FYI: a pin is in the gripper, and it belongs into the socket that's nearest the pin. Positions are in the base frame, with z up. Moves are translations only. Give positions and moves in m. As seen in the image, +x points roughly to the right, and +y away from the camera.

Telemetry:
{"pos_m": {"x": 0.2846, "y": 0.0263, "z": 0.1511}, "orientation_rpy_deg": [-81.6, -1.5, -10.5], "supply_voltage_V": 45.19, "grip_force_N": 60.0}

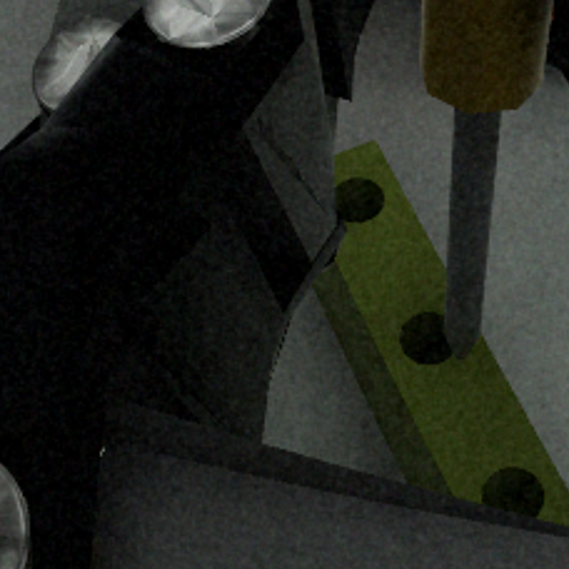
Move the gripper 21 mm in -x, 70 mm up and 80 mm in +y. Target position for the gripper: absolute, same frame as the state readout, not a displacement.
{"x": 0.2636, "y": 0.1063, "z": 0.2211}
